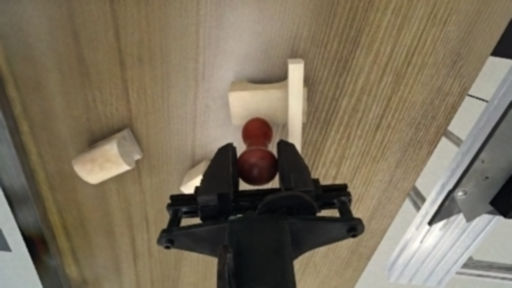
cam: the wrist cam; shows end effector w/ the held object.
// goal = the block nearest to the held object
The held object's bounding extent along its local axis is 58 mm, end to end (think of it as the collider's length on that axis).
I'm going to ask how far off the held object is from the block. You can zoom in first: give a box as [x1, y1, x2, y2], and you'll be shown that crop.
[200, 70, 340, 210]
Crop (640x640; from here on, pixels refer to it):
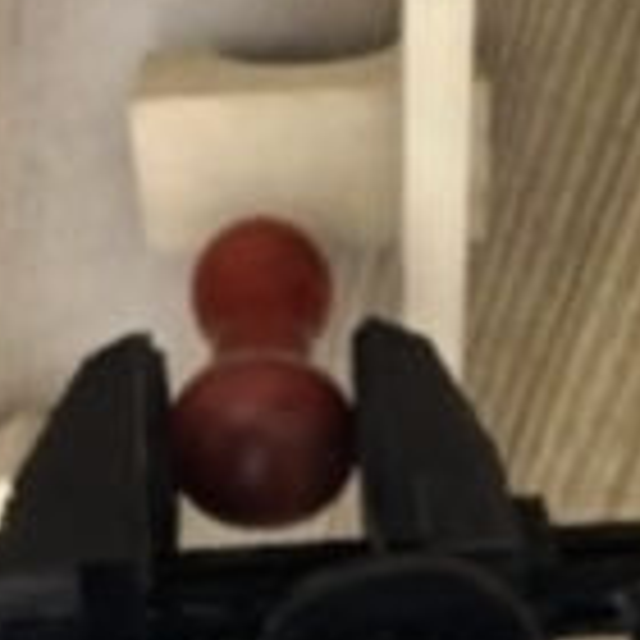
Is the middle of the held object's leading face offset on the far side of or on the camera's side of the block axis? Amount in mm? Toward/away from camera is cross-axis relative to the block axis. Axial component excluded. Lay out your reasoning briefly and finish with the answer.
Leading end at (262, 271), block at (265, 175)
Gap along the axis ≈ 4.6 mm
Pushed straight on, it lands at (262, 259)
Its miss has a component of 83.7 px away from the camera
Scale that way ≈ 5.22 px/mm
Offset = 83.7 / 5.22 = 16.0 mm
=> Far side, 16.0 mm
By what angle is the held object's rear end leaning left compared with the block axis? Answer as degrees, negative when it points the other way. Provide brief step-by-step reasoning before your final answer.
Leading end at (262, 271)
50 mm back along its center line: (262, 453)
If it were straight, that would be at (255, 432)
The difference has a component of 7.8 px right
At about 7.14 px/mm, that's 7.8 / 7.14 = 1.1 mm
Its rear end leans asin(1.1 / 50) = 1° that way, so its leading end points left
=> -1
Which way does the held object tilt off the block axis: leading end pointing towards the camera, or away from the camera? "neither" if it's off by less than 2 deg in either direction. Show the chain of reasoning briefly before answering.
Leading end at (262, 271)
50 mm back along its center line: (262, 453)
If it were straight, that would be at (255, 432)
The difference has a component of 20.3 px away from the camera
At about 5.87 px/mm, that's 20.3 / 5.87 = 3.5 mm
Its rear end leans asin(3.5 / 50) = 4° that way, so its leading end points towards the camera
=> Towards
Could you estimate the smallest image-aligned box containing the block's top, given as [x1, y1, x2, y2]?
[125, 84, 397, 259]
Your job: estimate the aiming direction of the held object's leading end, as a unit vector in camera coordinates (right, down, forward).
[0.01, -0.56, 0.83]
